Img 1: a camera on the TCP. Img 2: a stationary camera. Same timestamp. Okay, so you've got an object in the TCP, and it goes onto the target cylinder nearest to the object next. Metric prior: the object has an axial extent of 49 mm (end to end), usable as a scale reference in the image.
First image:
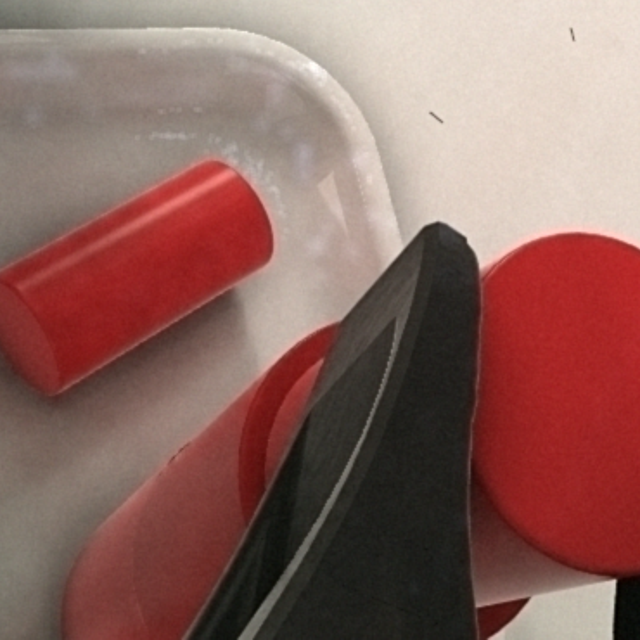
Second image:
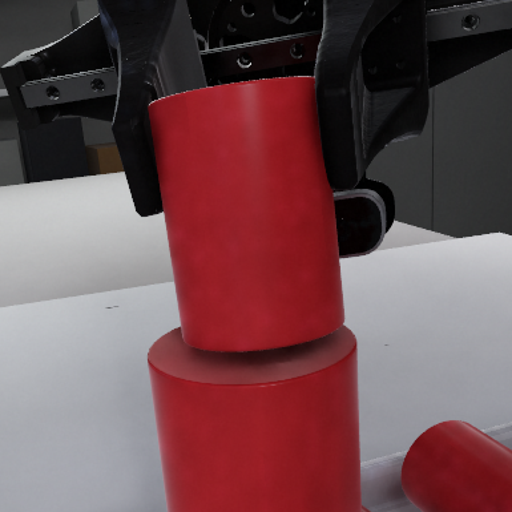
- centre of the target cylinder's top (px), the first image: (408, 477)
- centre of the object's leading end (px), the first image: (394, 476)
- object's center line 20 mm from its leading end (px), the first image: (469, 448)
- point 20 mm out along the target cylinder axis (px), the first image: (477, 432)
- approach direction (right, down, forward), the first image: [-0.47, 0.44, 0.77]
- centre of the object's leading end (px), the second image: (263, 328)
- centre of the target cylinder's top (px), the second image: (250, 342)
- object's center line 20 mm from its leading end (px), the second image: (251, 236)
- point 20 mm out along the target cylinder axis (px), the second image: (243, 251)
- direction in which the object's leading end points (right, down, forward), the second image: [0.14, 0.97, 0.22]
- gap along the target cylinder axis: 2.5 mm
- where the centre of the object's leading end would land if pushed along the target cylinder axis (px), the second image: (264, 339)
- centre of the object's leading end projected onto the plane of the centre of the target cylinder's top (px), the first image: (386, 482)
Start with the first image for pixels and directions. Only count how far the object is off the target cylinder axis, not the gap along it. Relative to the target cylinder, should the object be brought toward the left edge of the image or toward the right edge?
It should be brought toward the right edge.
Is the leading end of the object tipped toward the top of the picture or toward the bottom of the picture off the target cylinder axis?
up
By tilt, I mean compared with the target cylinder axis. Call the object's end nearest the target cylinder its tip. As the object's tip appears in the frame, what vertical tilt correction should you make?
Tip tilted down
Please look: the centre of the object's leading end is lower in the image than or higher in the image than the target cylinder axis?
lower
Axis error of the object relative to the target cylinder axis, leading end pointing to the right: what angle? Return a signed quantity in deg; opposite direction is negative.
-2
